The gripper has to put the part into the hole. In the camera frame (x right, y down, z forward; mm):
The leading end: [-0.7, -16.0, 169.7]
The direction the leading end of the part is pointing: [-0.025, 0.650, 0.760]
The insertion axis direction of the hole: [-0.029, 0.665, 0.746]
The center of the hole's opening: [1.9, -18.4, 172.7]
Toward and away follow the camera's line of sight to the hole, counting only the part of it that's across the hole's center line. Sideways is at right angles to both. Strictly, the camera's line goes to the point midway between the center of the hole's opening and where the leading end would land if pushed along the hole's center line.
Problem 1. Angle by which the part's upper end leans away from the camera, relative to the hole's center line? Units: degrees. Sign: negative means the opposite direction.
-1
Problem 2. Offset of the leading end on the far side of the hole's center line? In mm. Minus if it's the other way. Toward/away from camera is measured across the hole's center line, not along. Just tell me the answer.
-3.9
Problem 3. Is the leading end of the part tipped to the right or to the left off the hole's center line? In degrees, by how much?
0°
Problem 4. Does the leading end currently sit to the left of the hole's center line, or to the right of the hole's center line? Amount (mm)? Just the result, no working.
left, 2.5 mm
